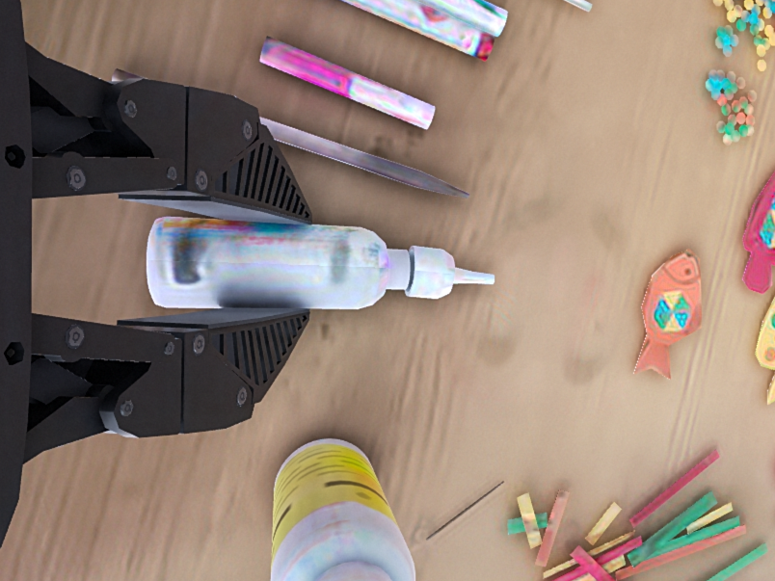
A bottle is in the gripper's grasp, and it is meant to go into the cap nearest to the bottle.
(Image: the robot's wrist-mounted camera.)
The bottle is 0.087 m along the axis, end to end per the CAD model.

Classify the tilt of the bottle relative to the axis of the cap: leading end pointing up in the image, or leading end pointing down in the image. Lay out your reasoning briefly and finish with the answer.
Leading end at [405, 269]
50 mm back along its center line: [269, 265]
If it were straight, that would be at [269, 255]
The difference has a component of 9.8 px down in the image
At about 2.77 px/mm, that's 9.8 / 2.77 = 3.5 mm
Its rear end leans asin(3.5 / 50) = 4° that way, so its leading end points up in the image
=> Up
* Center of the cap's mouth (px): [409, 270]
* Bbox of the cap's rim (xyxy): [404, 249, 414, 292]
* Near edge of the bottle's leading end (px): [410, 270]
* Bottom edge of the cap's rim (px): [407, 292]
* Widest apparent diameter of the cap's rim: 43 px
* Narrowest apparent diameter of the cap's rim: 9 px
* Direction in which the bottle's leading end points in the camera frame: [0.94, 0.01, 0.34]
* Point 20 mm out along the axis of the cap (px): [358, 265]
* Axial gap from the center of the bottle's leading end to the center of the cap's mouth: 1.7 mm
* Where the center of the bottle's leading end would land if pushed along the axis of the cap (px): [409, 270]
